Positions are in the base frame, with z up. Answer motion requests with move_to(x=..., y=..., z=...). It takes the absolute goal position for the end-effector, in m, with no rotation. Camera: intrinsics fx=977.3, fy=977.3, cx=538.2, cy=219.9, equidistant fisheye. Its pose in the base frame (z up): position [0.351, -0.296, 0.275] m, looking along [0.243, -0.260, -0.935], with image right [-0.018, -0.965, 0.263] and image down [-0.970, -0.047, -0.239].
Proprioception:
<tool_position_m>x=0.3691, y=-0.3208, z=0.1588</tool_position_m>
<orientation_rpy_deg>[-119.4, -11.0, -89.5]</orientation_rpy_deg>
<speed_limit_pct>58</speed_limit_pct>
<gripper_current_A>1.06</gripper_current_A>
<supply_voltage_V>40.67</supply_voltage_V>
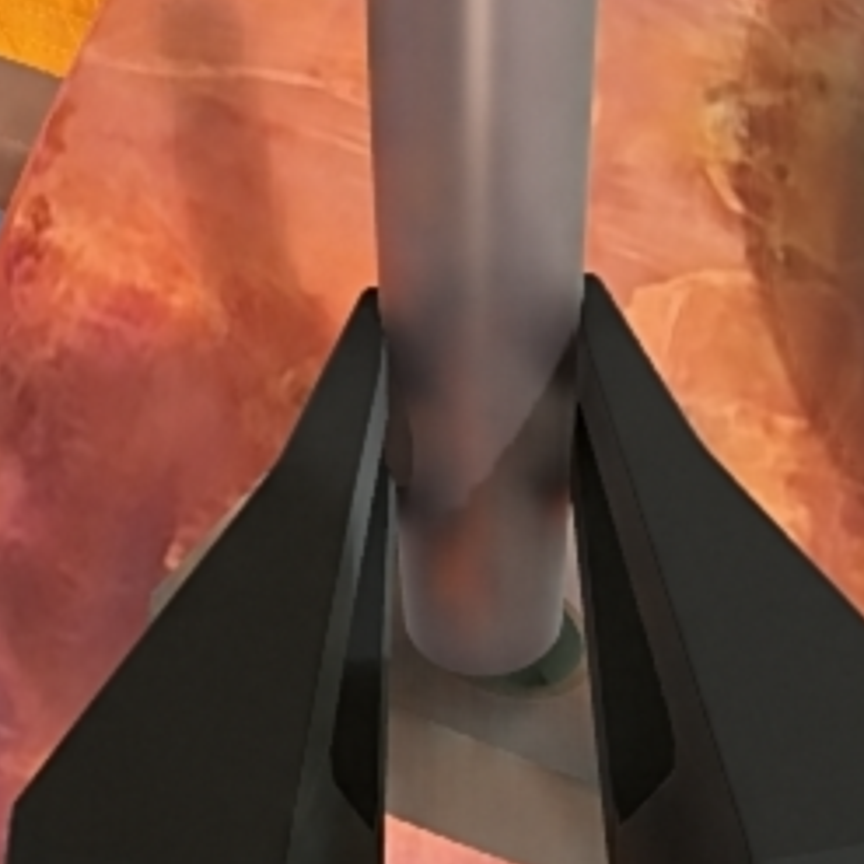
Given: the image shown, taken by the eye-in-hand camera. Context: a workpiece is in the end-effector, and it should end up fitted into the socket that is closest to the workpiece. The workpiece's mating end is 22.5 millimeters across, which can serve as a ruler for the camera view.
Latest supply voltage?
40.67 V
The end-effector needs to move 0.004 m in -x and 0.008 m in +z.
move_to(x=0.3651, y=-0.3208, z=0.1668)
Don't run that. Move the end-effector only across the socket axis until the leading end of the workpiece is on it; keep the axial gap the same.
move_to(x=0.3707, y=-0.3268, z=0.1545)
